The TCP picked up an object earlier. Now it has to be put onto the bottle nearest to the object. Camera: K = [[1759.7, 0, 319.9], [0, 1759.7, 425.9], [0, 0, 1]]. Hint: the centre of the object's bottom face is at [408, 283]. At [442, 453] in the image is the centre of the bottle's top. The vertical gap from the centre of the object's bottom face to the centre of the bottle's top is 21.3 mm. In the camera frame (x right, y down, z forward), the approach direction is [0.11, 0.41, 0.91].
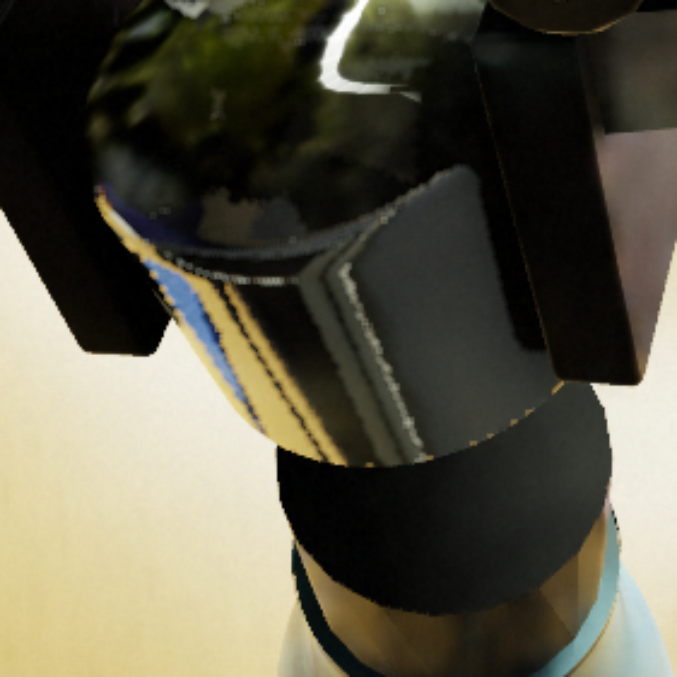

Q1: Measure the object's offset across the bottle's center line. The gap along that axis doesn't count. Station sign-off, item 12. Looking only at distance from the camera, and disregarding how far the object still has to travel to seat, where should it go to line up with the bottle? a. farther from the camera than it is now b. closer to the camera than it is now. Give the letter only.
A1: b
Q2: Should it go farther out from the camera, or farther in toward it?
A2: Farther in toward the camera, 7.9 mm.
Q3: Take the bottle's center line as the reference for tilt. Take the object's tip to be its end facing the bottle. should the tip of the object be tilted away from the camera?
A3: yes
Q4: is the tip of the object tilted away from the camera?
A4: no
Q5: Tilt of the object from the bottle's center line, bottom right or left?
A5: Right
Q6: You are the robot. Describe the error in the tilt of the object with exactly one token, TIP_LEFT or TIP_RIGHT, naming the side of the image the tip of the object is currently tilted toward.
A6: TIP_RIGHT
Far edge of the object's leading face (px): [395, 124]
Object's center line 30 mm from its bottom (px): [297, 58]
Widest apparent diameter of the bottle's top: 337 px
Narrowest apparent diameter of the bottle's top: 307 px
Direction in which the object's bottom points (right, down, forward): [0.32, 0.51, 0.80]
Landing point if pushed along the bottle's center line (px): [421, 384]
